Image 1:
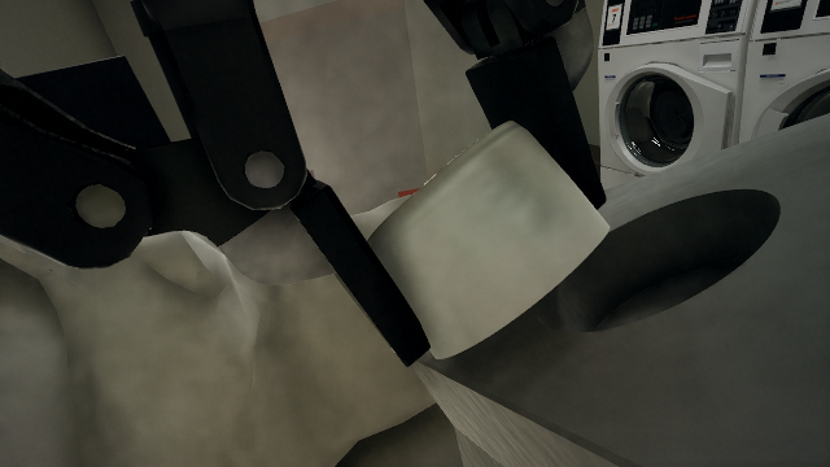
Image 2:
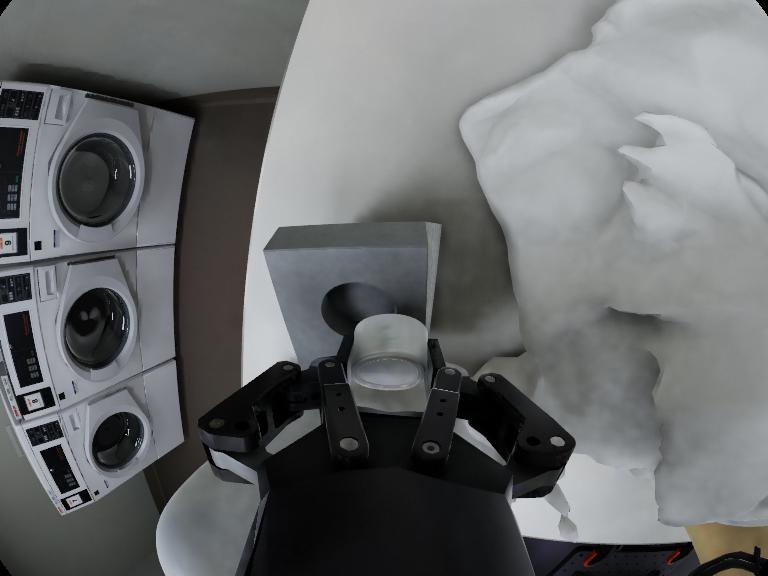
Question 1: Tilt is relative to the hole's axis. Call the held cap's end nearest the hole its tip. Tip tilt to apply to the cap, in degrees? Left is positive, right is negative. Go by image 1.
+5°
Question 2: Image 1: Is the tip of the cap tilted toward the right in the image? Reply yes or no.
yes
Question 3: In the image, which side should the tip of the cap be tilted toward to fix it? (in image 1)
Left
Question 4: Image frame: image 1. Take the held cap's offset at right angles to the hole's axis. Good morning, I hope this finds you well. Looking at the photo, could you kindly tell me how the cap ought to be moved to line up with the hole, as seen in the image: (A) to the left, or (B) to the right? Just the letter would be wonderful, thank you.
B
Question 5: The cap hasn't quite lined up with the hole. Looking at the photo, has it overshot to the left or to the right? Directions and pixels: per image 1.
It has overshot to the left.
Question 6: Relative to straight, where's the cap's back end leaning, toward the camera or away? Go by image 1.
It's leaning away from the camera.
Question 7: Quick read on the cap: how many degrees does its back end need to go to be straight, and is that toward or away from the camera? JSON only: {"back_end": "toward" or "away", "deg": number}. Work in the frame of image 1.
{"back_end": "toward", "deg": 8}
